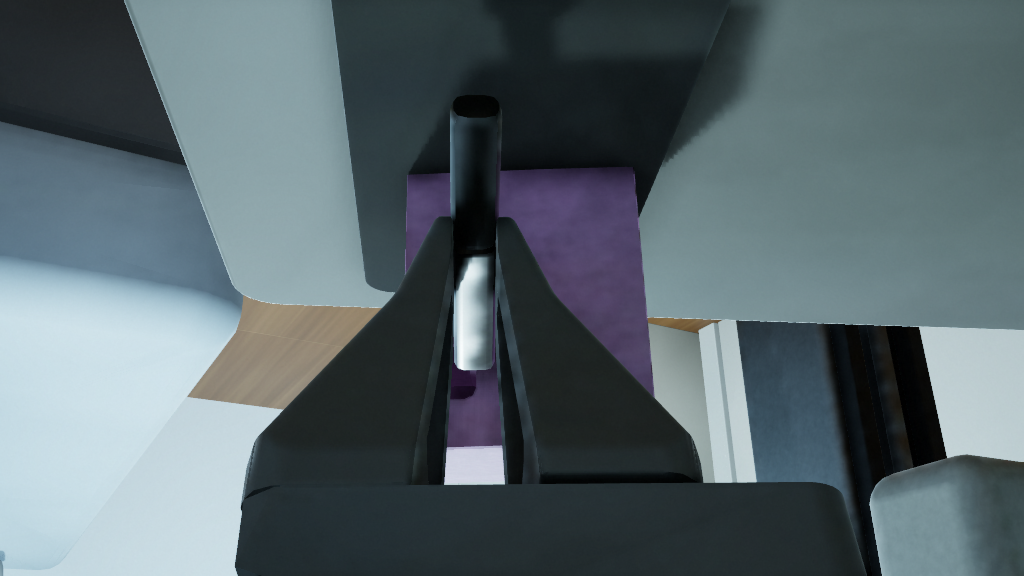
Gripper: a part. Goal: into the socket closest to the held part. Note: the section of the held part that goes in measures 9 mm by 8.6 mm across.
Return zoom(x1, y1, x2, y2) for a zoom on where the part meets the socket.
zoom(360, 250, 550, 440)
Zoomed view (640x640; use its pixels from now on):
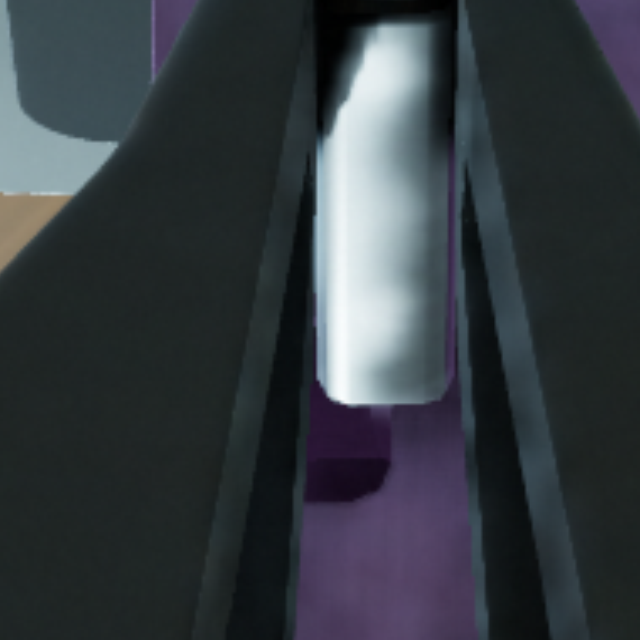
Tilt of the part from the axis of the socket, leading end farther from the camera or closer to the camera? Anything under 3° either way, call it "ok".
closer
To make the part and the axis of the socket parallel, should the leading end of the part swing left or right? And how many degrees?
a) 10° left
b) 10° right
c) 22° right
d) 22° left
b
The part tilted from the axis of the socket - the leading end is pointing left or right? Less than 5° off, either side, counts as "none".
left
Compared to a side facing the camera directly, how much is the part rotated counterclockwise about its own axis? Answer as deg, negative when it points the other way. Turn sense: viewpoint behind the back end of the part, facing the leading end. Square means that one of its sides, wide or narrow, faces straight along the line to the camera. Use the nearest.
2
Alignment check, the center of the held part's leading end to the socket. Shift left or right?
left
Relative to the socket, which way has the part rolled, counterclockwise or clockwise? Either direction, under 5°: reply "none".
none
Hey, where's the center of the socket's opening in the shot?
(302, 415)
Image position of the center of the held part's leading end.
(384, 360)
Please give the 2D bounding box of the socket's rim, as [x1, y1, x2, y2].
[213, 328, 391, 504]
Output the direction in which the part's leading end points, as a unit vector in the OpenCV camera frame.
[-0.03, 0.76, 0.65]
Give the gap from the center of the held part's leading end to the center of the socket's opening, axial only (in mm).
8.4
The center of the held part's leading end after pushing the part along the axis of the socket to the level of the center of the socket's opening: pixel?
(394, 405)
